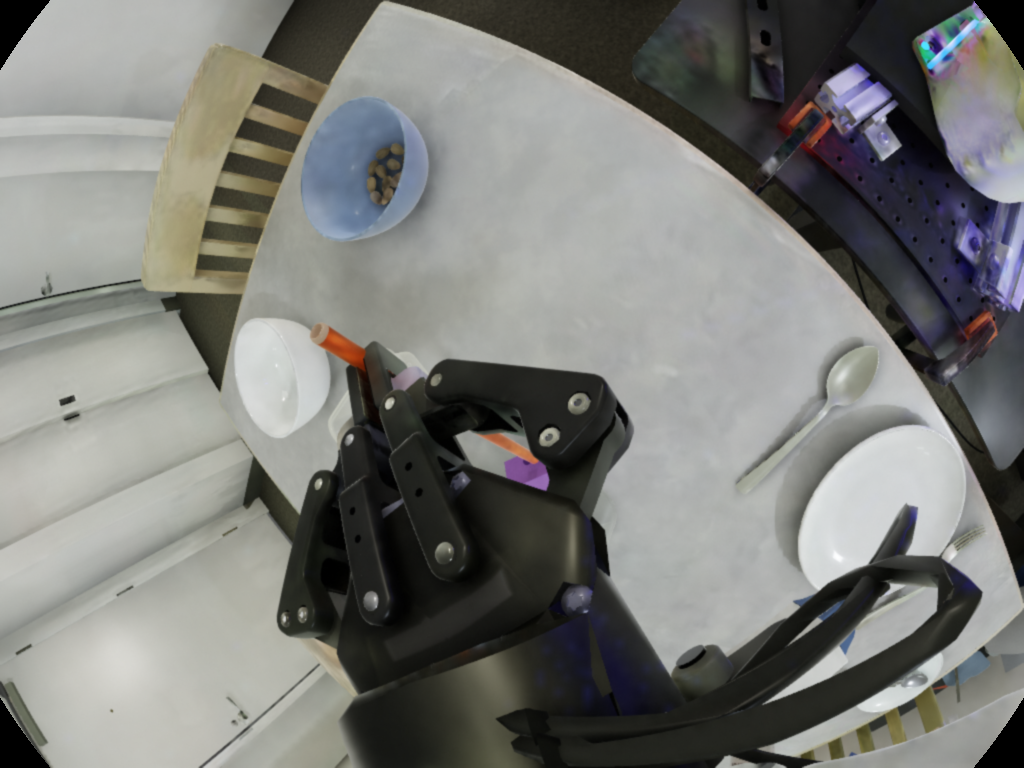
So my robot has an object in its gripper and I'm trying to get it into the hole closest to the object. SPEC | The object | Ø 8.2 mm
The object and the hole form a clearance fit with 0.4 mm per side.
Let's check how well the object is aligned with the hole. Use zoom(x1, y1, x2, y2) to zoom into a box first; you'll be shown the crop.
zoom(500, 390, 600, 490)
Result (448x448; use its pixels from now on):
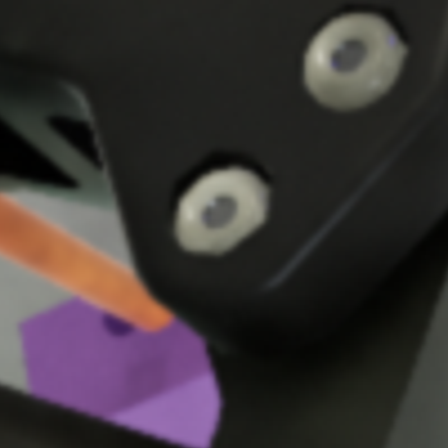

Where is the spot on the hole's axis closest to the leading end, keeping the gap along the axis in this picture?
(91, 296)

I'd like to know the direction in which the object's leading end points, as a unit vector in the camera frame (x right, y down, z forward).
[0.39, 0.35, 0.85]

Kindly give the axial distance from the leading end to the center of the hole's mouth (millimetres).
10.6 mm

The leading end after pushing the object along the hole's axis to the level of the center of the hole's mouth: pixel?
(184, 327)

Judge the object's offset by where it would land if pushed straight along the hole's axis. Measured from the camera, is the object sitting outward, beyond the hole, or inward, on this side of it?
Inward

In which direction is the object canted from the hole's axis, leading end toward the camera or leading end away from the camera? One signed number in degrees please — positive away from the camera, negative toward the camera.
16

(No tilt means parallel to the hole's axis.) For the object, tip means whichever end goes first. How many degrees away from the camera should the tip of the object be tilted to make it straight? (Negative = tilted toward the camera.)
-16°

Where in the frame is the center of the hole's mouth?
(122, 314)

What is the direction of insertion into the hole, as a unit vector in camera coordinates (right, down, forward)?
[0.58, 0.45, 0.68]

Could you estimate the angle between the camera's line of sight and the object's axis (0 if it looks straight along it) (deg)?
23 degrees

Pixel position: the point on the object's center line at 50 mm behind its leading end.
(46, 250)

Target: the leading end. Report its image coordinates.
(153, 309)
